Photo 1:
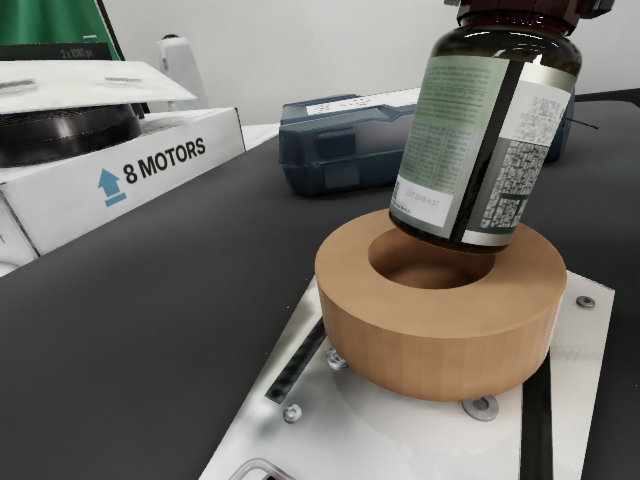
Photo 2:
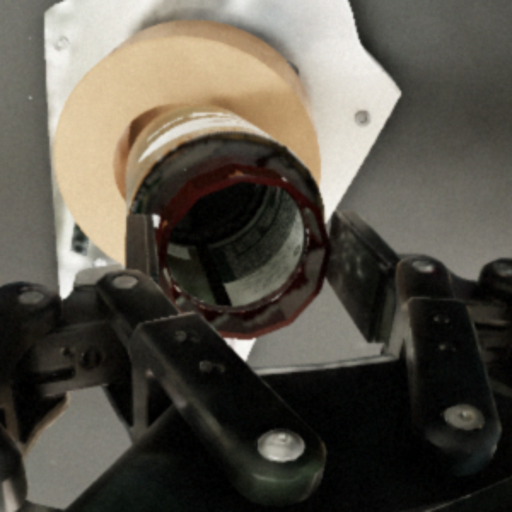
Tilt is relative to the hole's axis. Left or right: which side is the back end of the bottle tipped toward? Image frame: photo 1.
Right
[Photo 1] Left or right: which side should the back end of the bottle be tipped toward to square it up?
Left
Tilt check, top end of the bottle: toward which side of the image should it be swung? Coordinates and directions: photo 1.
Left
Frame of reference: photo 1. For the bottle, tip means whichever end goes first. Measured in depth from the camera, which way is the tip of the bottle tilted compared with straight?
Toward the camera
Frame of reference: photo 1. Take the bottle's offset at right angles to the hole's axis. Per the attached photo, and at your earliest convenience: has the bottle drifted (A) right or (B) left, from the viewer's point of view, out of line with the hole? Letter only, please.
A
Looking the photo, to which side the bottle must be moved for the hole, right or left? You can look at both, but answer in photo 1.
Left
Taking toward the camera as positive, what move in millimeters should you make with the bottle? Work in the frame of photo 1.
4.3 mm
